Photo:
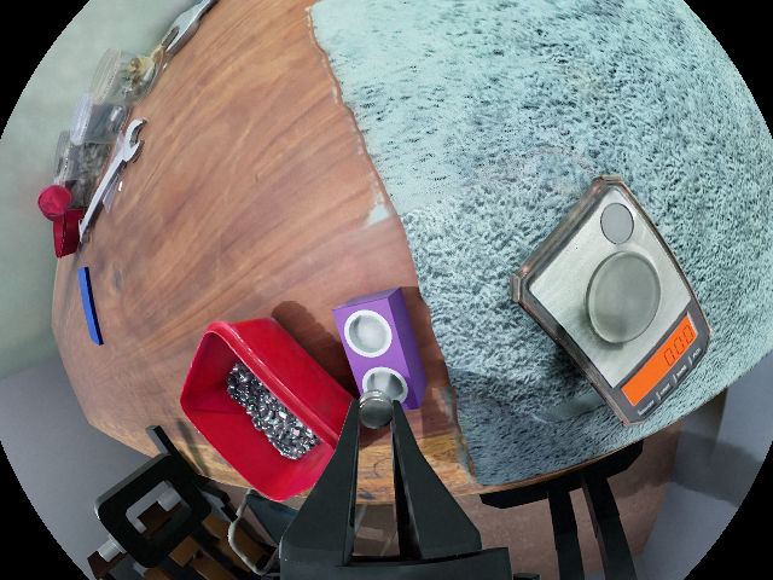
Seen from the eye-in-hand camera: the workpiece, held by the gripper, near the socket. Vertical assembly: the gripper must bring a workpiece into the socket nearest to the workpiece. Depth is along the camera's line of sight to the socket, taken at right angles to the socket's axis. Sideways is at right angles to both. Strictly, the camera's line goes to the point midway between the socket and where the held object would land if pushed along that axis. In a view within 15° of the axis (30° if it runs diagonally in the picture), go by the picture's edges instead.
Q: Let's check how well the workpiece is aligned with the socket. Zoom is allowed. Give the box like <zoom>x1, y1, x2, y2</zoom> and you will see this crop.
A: <zoom>330, 320, 460, 450</zoom>
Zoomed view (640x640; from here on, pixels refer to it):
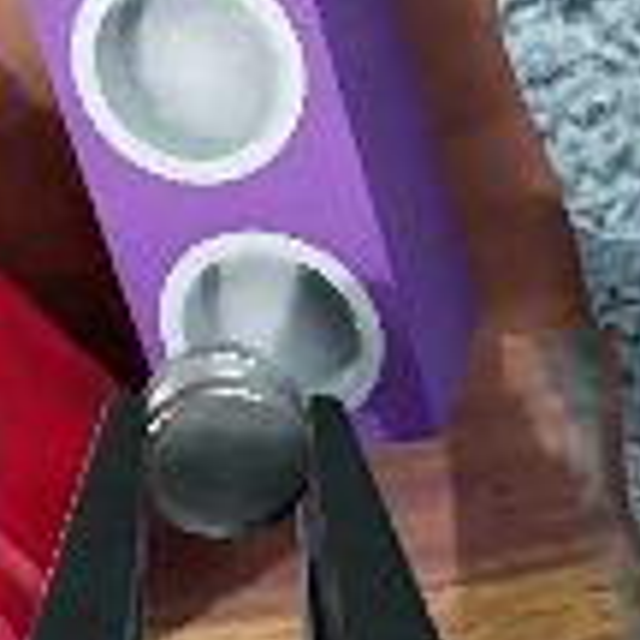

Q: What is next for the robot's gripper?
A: Tilt the workpiece's tail end 15.1° left and 13.5° away from the camera, pivoting on its leading end. Then guide it straight in.
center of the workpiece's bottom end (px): [223, 413]
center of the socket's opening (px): [269, 335]
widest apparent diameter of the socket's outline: 187 px
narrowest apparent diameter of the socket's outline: 151 px
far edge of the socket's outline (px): [233, 398]
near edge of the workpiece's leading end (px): [255, 345]
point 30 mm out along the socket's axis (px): [178, 494]
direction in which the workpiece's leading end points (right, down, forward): [-0.06, -0.11, 0.99]
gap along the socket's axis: 15.4 mm
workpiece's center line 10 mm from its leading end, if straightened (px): [191, 469]
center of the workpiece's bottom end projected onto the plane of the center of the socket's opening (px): [265, 338]
